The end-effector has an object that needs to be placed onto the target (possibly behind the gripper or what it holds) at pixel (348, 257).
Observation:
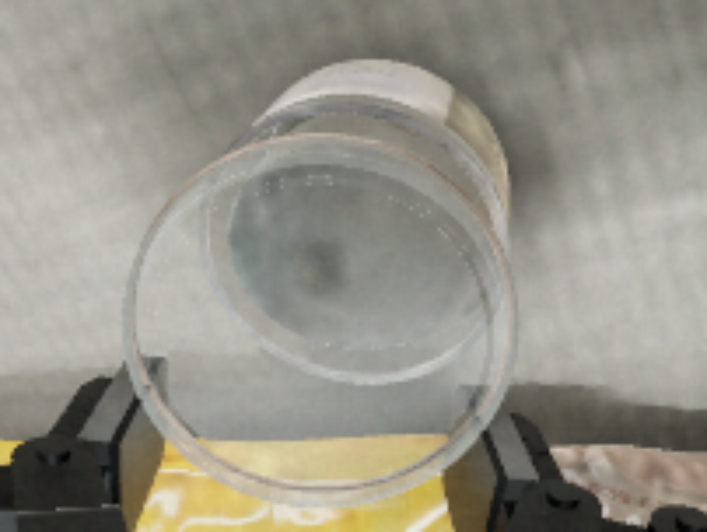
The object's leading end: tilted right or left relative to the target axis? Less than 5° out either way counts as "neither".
Left
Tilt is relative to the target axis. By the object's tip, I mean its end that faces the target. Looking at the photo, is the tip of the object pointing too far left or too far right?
It's pointing too far left.
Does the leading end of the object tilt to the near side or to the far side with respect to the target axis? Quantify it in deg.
15° to the far side
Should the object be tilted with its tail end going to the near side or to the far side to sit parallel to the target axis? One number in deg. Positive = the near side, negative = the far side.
-15
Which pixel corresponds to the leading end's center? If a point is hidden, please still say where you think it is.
[320, 328]
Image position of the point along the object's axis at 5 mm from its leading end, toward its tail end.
[320, 341]
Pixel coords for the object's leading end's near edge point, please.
[387, 143]
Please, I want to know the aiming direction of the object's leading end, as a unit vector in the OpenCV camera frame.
[0.07, -0.36, 0.93]
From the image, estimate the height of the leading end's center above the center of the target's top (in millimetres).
21.8
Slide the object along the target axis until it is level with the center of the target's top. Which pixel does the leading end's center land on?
[347, 261]
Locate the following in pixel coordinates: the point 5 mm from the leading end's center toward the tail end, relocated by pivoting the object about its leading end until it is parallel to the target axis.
[313, 346]
